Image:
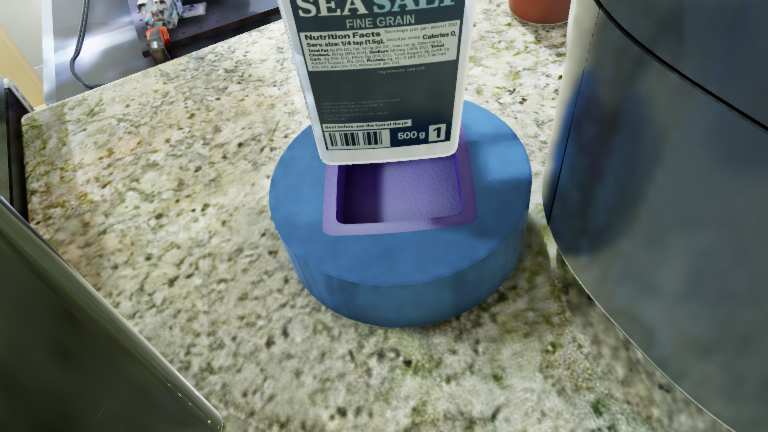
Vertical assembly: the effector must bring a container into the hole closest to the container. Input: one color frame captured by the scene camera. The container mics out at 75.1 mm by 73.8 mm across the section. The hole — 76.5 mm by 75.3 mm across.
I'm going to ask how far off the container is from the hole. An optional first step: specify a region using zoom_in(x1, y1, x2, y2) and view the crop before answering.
zoom_in(260, 0, 620, 360)
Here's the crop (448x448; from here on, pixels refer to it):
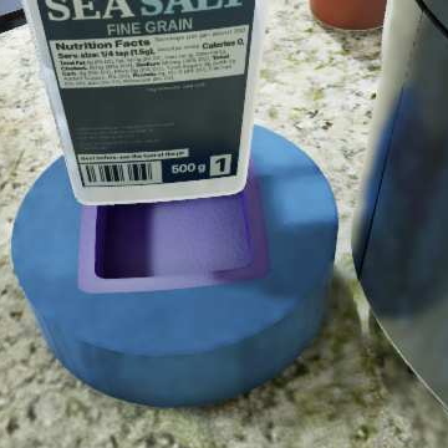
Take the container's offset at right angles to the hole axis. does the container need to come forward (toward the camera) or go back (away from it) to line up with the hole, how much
forward, 5 mm
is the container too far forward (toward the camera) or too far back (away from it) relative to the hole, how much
too far back, 5 mm
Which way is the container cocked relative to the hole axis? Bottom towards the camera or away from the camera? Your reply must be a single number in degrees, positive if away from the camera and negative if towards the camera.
13
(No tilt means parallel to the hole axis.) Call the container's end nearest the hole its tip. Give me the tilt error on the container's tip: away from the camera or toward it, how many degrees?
Away from the camera, 13°
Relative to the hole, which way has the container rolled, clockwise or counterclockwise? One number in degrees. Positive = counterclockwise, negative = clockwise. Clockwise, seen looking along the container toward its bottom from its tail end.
2
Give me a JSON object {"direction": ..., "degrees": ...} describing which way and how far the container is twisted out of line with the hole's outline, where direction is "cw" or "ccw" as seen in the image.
{"direction": "ccw", "degrees": 2}
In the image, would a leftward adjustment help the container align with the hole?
No
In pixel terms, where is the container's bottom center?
(156, 136)
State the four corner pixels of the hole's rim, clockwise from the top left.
(99, 170), (239, 156), (255, 268), (92, 282)
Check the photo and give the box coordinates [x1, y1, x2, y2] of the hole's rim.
[92, 156, 255, 282]
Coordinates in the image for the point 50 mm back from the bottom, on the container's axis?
(150, 53)
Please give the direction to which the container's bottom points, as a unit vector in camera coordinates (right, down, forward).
[0.05, 0.46, 0.89]
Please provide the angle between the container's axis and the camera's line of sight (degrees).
38°
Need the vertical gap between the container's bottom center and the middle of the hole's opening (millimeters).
47 mm
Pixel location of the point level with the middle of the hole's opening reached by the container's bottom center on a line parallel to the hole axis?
(166, 208)
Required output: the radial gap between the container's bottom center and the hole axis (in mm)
5 mm
